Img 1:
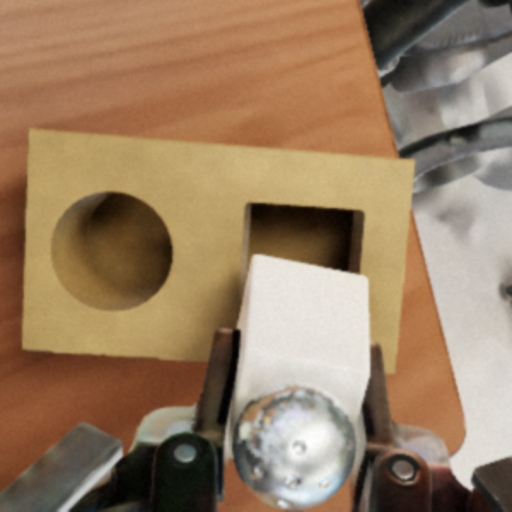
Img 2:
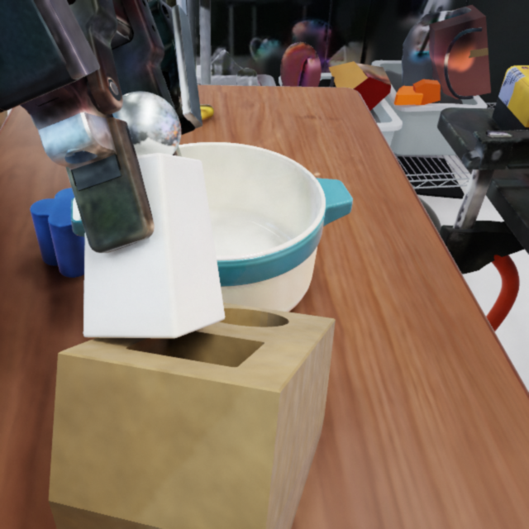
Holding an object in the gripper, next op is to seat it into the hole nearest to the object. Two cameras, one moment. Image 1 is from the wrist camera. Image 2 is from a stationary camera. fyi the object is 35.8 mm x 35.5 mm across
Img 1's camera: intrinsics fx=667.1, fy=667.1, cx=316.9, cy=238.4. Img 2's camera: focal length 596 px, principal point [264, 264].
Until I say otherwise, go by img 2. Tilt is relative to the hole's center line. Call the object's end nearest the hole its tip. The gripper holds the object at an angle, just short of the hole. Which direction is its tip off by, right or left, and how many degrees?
Right, 9 degrees
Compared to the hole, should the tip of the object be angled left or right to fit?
Left.
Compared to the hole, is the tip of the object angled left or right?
Right.
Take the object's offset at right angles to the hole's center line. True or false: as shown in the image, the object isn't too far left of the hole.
False
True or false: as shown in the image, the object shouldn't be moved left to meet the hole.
True
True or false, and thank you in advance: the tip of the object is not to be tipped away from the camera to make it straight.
False
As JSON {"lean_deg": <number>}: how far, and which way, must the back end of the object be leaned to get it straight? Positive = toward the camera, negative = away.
{"lean_deg": 4}
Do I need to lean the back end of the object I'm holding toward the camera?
Yes.
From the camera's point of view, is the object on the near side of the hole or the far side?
The far side.
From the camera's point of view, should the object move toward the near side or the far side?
Toward the near side.
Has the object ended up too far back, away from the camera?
Yes
